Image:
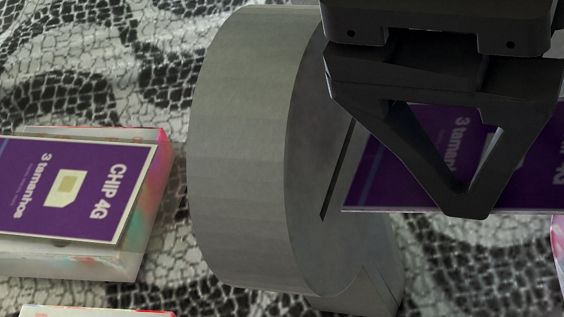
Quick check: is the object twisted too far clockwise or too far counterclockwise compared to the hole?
clockwise
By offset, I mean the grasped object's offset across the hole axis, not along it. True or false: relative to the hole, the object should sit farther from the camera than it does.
True
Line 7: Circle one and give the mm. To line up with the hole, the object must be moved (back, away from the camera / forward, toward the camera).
Back, away from the camera, 2.1 mm
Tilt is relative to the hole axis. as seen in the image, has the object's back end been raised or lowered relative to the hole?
it's been raised.
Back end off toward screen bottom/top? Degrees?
Toward screen top, 3.8°
